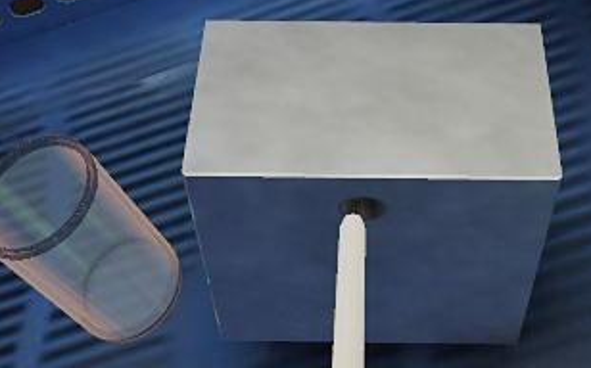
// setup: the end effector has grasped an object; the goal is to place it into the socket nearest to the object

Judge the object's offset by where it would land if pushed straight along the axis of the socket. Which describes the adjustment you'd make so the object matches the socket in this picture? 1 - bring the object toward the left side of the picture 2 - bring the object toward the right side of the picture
2
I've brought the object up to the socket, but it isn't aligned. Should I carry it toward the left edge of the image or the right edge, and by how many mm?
The right edge, 1.9 mm
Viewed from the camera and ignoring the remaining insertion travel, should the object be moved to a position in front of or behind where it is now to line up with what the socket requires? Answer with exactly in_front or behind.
behind
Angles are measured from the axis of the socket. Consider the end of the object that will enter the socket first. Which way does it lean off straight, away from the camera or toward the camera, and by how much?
Away from the camera, 6.4°
